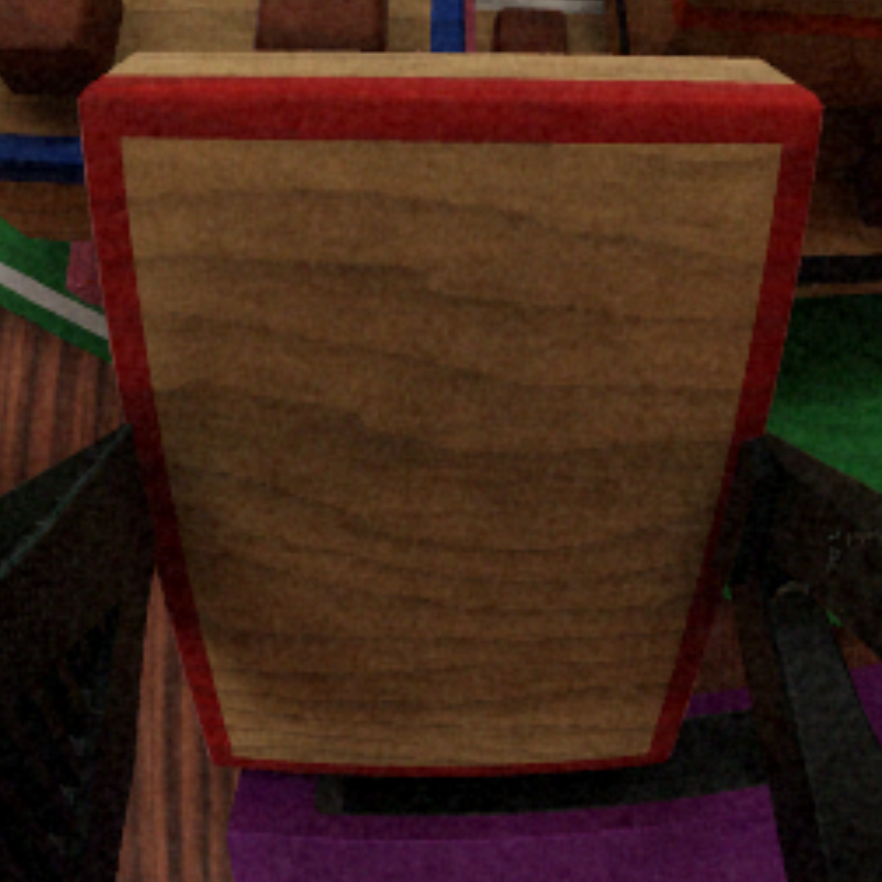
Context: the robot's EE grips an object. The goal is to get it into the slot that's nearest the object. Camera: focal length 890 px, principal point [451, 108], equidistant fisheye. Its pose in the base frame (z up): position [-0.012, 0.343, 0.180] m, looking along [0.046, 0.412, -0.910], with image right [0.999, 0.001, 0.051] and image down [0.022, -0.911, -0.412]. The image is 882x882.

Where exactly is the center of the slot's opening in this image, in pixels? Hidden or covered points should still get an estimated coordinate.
[569, 767]
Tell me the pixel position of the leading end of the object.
[440, 735]
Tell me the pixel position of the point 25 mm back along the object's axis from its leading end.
[442, 629]
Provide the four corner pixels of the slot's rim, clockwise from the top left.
[341, 734], [763, 708], [803, 774], [334, 810]
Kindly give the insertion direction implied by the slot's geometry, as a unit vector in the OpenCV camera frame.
[-0.02, 1.00, 0.01]
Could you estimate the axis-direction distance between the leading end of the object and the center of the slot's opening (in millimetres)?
4.0
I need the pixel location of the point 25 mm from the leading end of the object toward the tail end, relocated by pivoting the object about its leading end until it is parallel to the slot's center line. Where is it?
[443, 596]
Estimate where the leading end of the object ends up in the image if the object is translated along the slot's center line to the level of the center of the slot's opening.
[439, 755]
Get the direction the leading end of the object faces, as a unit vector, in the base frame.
[0.02, -0.76, -0.65]
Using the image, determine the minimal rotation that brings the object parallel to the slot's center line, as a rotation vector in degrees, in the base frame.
[-16, 0, -1]
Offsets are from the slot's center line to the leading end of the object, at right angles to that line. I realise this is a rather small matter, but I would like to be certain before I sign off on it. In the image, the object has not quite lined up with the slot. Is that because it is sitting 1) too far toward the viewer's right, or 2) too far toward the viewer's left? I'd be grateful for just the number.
2
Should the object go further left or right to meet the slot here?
right
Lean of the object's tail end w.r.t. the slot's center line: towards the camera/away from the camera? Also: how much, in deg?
15.7° towards
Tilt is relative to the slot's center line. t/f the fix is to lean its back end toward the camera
false
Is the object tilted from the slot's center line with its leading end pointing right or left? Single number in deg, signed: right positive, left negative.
-1.3
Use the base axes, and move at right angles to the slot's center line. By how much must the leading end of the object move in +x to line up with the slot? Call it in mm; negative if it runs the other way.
18.1
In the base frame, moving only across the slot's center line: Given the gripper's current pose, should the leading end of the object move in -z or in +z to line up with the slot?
+z
